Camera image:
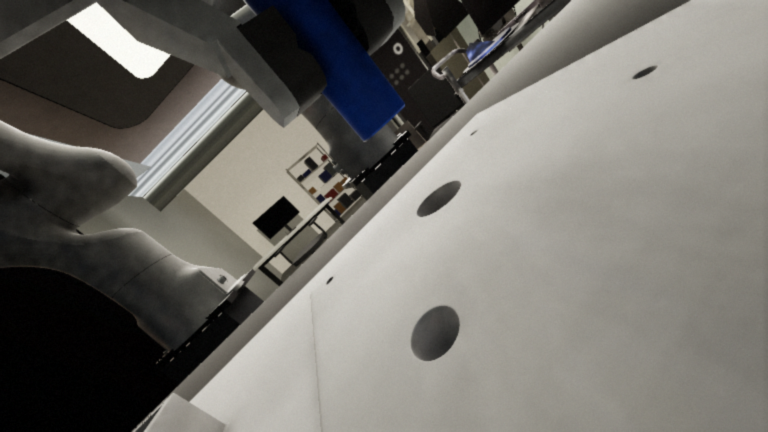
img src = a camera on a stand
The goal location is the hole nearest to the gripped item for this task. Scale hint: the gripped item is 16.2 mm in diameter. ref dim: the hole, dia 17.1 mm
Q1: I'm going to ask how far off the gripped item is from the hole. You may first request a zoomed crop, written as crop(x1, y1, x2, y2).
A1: crop(160, 0, 510, 350)
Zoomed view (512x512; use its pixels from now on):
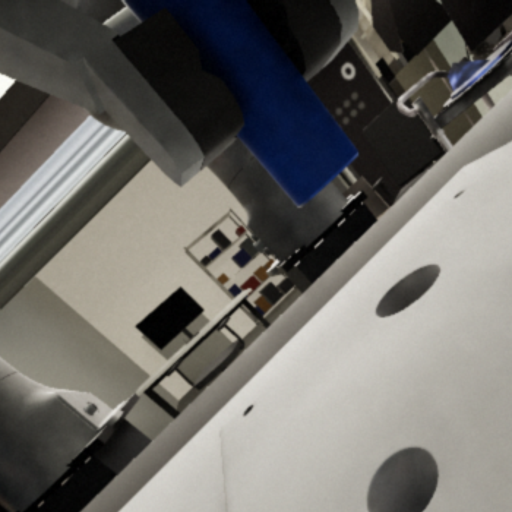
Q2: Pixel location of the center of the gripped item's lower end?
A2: (328, 181)
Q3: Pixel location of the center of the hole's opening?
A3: (406, 290)
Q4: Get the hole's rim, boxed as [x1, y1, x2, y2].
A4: [375, 264, 439, 316]
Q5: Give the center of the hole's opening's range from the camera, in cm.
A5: 8.2 cm
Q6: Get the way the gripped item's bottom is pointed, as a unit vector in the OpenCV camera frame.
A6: [0.65, 0.70, 0.29]
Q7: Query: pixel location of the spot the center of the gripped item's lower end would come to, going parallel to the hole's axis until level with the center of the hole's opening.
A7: (411, 284)
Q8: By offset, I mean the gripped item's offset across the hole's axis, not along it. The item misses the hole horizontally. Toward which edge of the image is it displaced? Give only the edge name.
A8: right
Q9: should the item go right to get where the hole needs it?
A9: no
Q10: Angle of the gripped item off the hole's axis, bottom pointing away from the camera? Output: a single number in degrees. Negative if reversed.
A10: 2.4
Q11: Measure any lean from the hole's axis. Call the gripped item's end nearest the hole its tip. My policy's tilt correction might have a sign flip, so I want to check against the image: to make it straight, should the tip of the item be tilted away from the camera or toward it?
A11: The tip should be tilted toward the camera.
